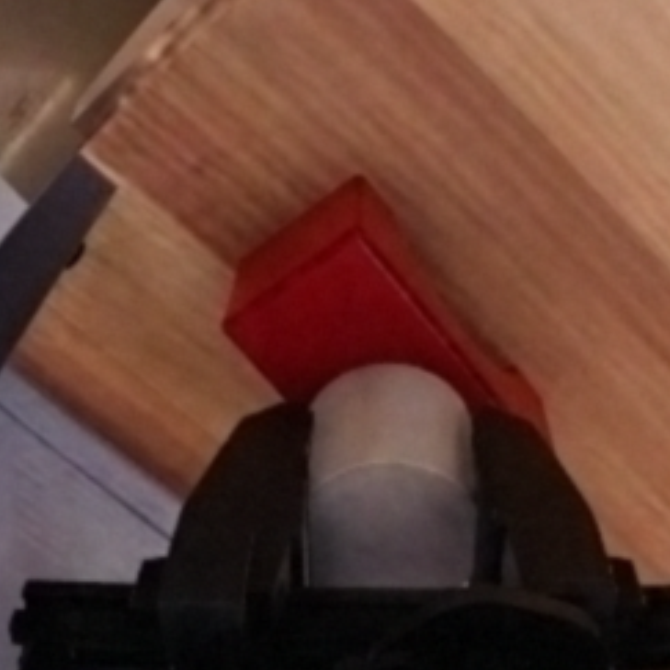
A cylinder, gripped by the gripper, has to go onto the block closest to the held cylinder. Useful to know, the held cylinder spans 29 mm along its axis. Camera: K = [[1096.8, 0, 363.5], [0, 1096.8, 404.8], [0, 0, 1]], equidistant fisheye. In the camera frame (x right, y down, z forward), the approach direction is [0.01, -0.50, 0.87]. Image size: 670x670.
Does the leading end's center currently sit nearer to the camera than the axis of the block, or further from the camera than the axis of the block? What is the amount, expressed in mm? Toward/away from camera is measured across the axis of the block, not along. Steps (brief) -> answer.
Leading end at (388, 436), block at (398, 408)
Gap along the axis ≈ 3.2 mm
Pushed straight on, it lands at (387, 426)
Its miss has a component of 17.2 px further from the camera
Scale that way ≈ 5.06 px/mm
Offset = 17.2 / 5.06 = 3.4 mm
Answer: 3.4 mm further
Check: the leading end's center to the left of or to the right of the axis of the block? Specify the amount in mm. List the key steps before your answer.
Leading end at (388, 436), block at (398, 408)
Gap along the axis ≈ 3.2 mm
Pushed straight on, it lands at (387, 426)
Its miss has a component of 10.7 px to the left
Scale that way ≈ 5.88 px/mm
Offset = 10.7 / 5.88 = 1.8 mm
Answer: 1.8 mm left
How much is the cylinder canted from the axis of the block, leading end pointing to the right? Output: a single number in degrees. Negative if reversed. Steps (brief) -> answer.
Leading end at (388, 436)
20 mm back along its center line: (388, 506)
If it were straight, that would be at (389, 504)
The difference has a component of 0.9 px to the left
At about 6.53 px/mm, that's 0.9 / 6.53 = 0.1 mm
Its tail end leans asin(0.1 / 20) = 0° that way
Answer: 0
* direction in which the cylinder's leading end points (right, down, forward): [0.02, -0.51, 0.86]
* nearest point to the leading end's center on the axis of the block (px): (398, 418)
